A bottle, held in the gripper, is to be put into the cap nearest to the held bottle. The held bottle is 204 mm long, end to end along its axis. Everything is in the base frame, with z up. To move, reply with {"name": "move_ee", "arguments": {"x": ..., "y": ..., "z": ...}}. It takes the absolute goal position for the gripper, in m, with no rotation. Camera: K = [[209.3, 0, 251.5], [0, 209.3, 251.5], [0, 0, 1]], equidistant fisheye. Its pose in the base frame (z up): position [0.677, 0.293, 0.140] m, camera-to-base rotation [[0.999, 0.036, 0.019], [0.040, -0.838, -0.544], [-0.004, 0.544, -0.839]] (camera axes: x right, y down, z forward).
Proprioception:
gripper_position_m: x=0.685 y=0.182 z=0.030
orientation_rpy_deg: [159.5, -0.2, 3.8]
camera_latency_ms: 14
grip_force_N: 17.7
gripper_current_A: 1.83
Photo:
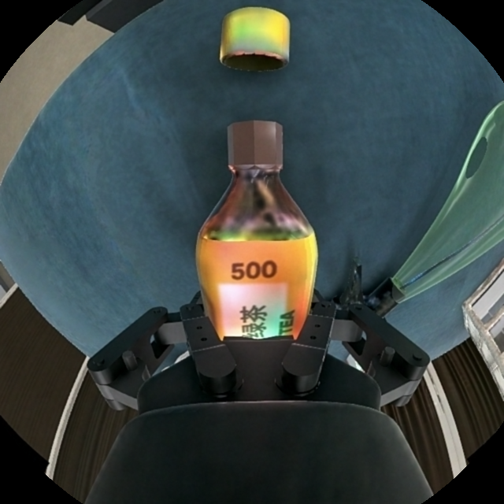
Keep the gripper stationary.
{"name": "move_ee", "arguments": {"x": 0.685, "y": 0.182, "z": 0.030}}
